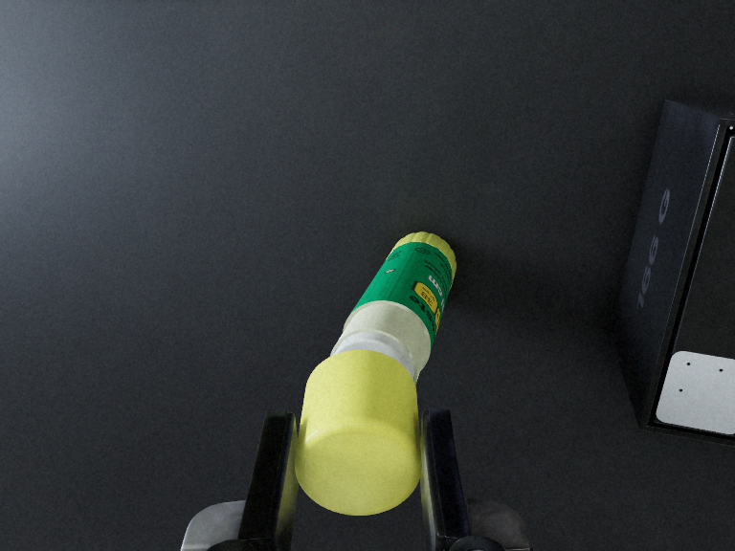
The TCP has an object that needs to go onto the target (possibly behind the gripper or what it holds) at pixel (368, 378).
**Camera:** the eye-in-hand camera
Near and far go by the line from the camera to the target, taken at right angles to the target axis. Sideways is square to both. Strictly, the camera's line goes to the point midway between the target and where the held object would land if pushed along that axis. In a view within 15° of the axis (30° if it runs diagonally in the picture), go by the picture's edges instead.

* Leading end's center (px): [360, 395]
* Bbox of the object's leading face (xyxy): [305, 349, 416, 438]
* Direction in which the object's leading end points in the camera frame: [0.02, -0.46, 0.89]
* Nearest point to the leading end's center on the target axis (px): [360, 395]
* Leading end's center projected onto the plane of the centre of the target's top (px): [368, 378]

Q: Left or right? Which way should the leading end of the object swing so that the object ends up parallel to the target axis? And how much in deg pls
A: Right, 14°

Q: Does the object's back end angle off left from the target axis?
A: No

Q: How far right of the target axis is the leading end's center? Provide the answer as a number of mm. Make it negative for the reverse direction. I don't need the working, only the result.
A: 0.1

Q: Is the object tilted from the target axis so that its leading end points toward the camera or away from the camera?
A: Toward

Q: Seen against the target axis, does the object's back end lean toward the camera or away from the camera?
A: Away
